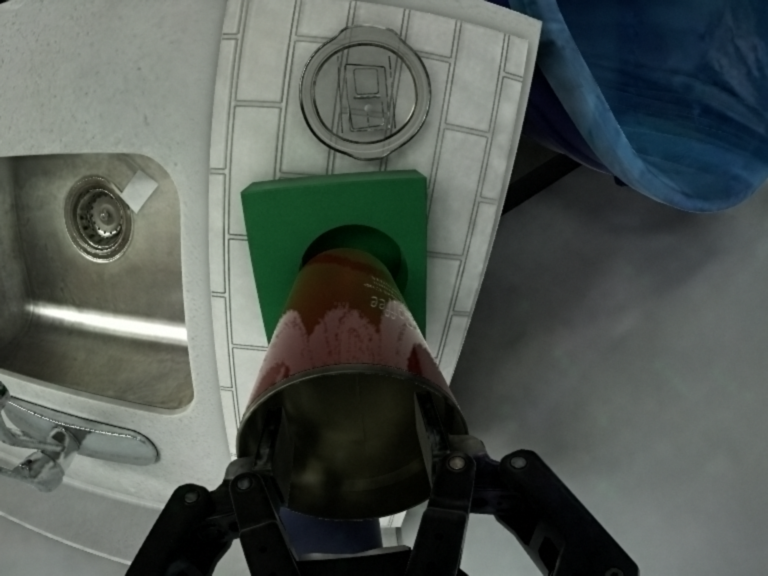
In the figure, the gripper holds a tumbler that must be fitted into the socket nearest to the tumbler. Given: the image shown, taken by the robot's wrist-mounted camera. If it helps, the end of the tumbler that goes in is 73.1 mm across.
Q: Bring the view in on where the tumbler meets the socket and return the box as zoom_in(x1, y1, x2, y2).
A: zoom_in(120, 120, 510, 510)
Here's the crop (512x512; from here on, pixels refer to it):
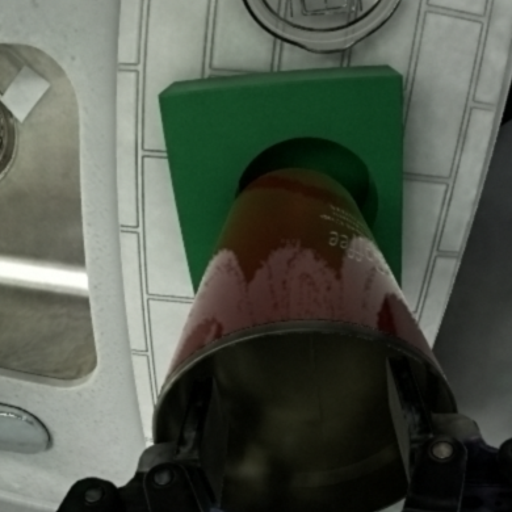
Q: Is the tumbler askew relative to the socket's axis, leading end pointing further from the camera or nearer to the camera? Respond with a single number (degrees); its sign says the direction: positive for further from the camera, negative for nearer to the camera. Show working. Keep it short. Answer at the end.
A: If it were straight, the tumbler would be seen about 27° from end-on
It's seen about 26° from end-on
Its rear end leans 27 - 26 = 1° nearer to the camera, so its leading end points further from the camera
Final answer: 1
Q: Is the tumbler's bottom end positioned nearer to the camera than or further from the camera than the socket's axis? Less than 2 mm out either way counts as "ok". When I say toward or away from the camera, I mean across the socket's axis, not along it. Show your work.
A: Leading end at (294, 230), socket at (306, 206)
Gap along the axis ≈ 3.5 mm
Pushed straight in, it lands at (294, 227)
Its miss has a component of 19.9 px further from the camera
Scale that way ≈ 1.75 px/mm
Offset = 19.9 / 1.75 = 11.4 mm
Final answer: Further
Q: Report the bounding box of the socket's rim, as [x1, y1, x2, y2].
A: [234, 137, 378, 268]
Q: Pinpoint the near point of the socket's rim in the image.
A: (301, 137)
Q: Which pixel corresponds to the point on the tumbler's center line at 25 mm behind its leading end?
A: (295, 253)
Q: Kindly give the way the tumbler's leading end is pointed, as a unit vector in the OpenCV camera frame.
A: [-0.11, -0.41, 0.90]
